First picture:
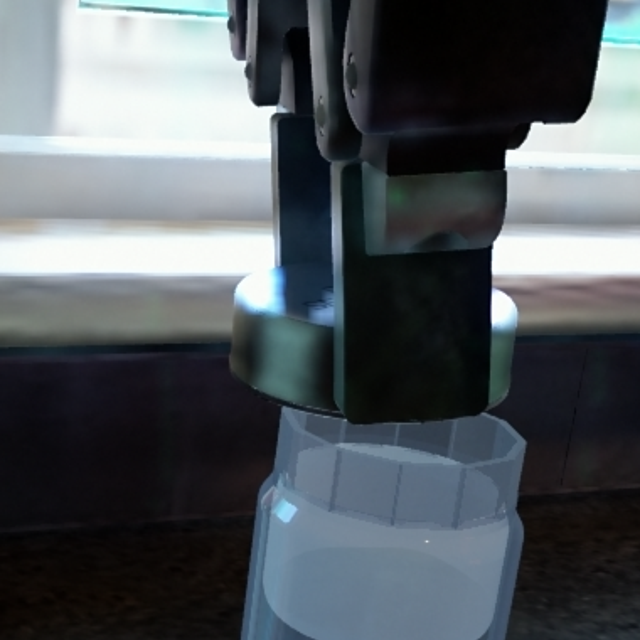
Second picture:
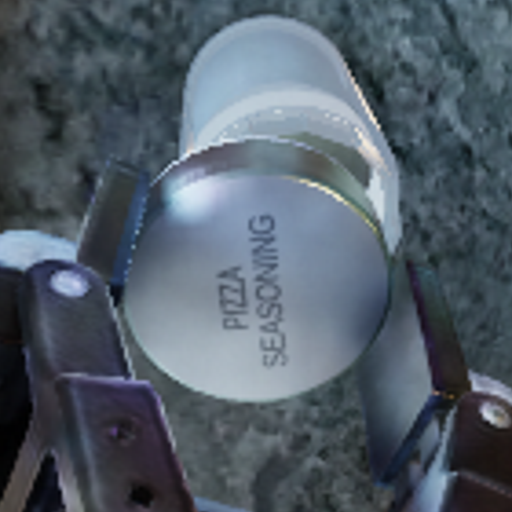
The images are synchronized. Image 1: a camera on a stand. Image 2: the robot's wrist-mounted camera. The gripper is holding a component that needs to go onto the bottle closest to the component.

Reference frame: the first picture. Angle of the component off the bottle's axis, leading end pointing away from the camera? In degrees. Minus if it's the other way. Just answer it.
2
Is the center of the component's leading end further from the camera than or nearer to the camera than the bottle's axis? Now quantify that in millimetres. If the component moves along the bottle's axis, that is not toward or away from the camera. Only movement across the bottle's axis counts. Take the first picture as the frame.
further, 4.4 mm
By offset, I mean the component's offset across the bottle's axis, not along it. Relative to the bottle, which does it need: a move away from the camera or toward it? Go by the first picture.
toward
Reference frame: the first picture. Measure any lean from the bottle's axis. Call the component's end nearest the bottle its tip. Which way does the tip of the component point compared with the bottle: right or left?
Right
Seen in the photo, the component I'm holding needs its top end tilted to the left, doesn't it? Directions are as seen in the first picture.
No
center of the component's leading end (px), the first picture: [367, 376]
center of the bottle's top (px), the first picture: [402, 425]
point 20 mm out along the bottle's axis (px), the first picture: [421, 303]
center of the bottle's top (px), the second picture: [295, 227]
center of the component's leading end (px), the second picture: [254, 254]
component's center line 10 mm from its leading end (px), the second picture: [257, 282]
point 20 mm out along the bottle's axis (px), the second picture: [305, 274]
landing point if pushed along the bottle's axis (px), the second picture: [253, 241]
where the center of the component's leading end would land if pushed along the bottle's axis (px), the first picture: [362, 411]
